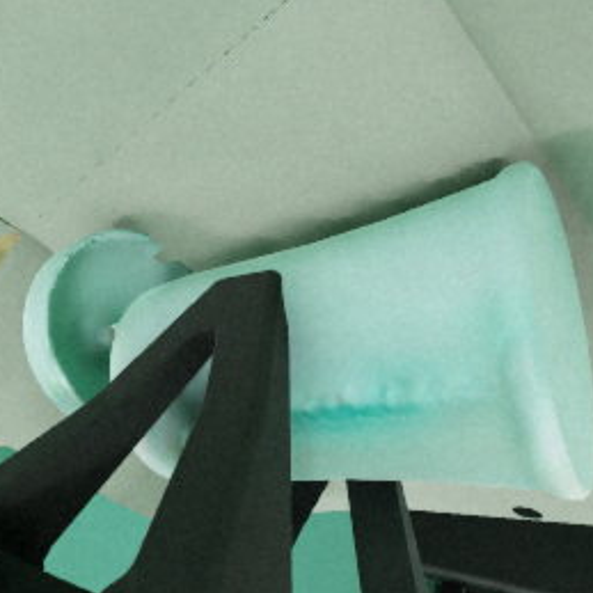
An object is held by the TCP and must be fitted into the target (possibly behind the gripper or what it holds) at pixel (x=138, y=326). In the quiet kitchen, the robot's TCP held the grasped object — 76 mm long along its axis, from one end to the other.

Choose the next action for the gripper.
Swing the object's rear end 2.2° up in the image and 11.4° towards the camera, pivoting on its leading end. Shift the object 15.8 mm up in the image and 2.0 mm towards the camera. Then slide it straight in.
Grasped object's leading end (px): (183, 381)
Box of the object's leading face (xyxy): [109, 285, 240, 481]
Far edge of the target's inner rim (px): (208, 312)
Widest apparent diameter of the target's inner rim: 191 px
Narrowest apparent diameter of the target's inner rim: 157 px
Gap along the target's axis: 9.8 mm
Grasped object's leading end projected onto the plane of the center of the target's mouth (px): (159, 385)
